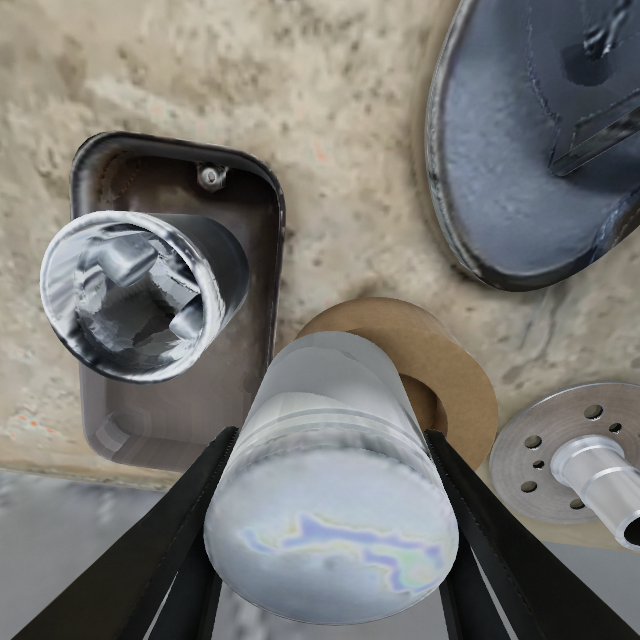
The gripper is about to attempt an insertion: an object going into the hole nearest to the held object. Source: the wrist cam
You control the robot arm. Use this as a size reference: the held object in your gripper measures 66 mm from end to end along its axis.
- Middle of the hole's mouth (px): [380, 430]
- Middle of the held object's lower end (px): [331, 396]
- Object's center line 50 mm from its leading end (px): [332, 506]
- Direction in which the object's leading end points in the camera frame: [0.03, -0.35, 0.94]
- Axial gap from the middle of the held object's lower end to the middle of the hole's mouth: 4 mm
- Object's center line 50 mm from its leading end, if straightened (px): [328, 506]
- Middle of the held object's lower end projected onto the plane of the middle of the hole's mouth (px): [331, 390]

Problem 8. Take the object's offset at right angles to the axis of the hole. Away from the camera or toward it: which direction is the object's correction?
Away from the camera.

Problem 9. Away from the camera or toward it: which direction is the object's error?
Toward the camera.

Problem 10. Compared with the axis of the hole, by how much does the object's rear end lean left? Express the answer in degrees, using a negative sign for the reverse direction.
-1.3
